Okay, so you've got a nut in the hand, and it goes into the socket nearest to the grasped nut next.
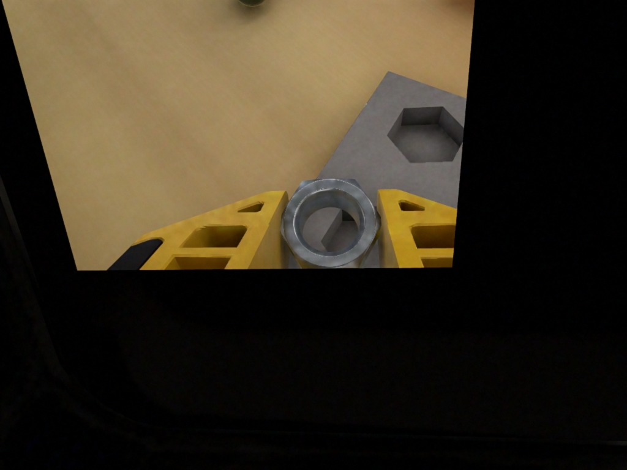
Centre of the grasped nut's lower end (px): [330, 235]
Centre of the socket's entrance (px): [365, 240]
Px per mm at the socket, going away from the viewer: 3.0
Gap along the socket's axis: 20 mm
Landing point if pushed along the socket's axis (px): [333, 264]

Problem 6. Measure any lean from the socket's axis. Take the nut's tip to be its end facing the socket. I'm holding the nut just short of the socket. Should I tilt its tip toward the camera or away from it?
Toward the camera.

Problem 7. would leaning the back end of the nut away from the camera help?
yes

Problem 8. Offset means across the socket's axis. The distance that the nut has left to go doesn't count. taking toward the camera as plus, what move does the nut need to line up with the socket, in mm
-8 mm

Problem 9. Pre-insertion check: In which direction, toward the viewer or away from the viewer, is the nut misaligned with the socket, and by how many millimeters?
Toward the viewer, 8 mm

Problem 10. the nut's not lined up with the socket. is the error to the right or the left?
to the left

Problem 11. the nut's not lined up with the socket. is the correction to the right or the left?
to the right
